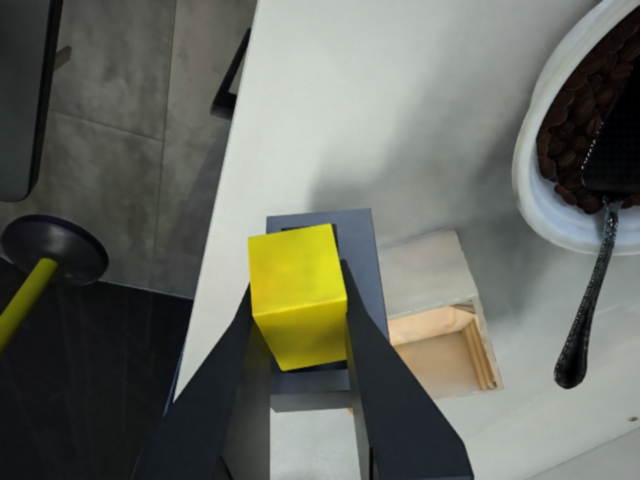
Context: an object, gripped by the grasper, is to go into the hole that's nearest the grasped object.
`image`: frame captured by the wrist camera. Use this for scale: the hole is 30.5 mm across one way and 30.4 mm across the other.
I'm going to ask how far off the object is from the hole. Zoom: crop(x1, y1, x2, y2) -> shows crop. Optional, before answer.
crop(240, 250, 430, 440)
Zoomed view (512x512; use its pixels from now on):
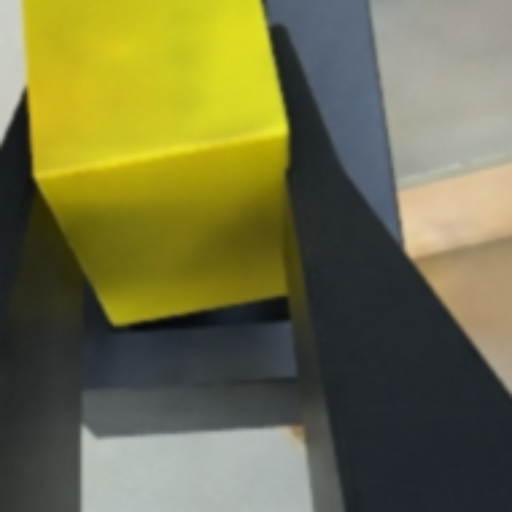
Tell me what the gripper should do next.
Roll the object 6° clockwise, as seen from its rear end. Then push it straight in.
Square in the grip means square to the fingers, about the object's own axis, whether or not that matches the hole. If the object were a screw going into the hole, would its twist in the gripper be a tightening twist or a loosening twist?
It would be a loosening twist of 7 degrees.
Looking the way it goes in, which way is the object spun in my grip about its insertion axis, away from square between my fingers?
Counterclockwise
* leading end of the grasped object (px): [189, 224]
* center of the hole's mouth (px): [196, 237]
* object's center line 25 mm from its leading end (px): [173, 164]
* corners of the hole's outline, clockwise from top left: [108, 160], [278, 148], [292, 321], [107, 333]
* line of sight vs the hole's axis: 19°
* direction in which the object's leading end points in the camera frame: [0.08, 0.55, 0.83]
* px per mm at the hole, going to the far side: 5.7
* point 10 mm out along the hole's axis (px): [190, 216]
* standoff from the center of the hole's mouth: 7.1 mm
